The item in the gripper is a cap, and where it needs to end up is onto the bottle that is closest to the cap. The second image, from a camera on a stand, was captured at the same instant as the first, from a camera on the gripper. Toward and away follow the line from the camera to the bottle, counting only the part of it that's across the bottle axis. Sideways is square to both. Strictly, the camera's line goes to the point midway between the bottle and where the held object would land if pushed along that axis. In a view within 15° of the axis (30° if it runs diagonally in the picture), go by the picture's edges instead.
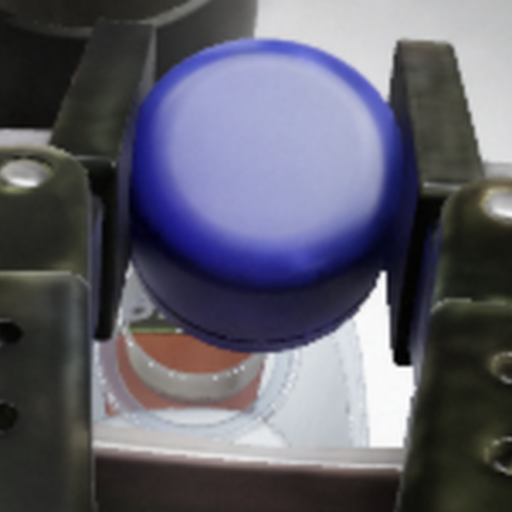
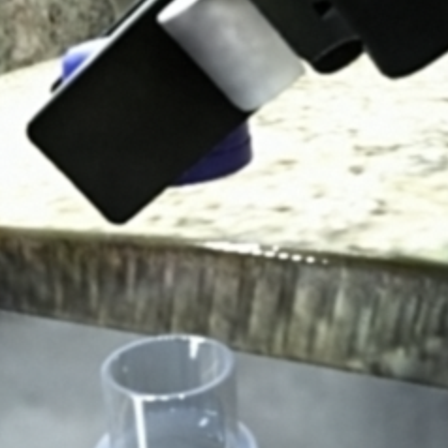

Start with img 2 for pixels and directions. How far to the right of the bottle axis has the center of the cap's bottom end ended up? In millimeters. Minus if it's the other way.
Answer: 3.8

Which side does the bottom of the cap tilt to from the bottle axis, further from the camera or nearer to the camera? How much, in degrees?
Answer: 1 degree further

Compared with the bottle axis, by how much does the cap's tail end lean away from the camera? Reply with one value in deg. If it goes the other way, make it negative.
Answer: -1

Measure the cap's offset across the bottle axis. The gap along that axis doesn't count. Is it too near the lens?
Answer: No

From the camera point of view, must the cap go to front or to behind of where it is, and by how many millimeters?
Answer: To front, 6.4 mm
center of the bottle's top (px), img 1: x=199, y=304
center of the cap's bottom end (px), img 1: x=258, y=231
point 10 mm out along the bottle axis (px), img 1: x=201, y=278
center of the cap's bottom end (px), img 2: x=165, y=164
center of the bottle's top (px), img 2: x=168, y=365
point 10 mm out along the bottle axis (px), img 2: x=163, y=315
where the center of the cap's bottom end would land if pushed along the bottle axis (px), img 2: x=187, y=348
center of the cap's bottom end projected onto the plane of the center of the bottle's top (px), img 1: x=242, y=331

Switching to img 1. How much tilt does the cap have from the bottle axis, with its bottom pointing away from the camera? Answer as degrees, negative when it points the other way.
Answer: 1
